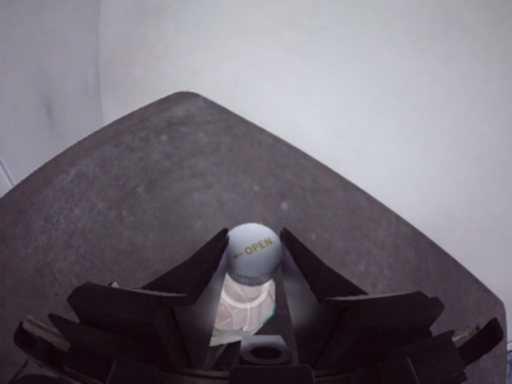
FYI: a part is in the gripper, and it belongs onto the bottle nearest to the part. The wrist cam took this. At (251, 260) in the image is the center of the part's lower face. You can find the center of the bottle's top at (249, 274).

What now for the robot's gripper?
Swing the part's tail end 13.4° right, pivoting on its lower end. Move the part 7.0 mm down in the image. Then push it straight on.

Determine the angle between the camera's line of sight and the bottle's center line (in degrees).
24.4°

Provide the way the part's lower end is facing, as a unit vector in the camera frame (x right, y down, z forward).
[-0.05, 0.64, 0.77]

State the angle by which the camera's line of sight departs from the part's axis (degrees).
22.8°

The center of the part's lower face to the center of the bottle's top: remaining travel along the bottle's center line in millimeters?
3.7 mm

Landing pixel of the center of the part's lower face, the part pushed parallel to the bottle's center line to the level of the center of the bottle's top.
(249, 263)
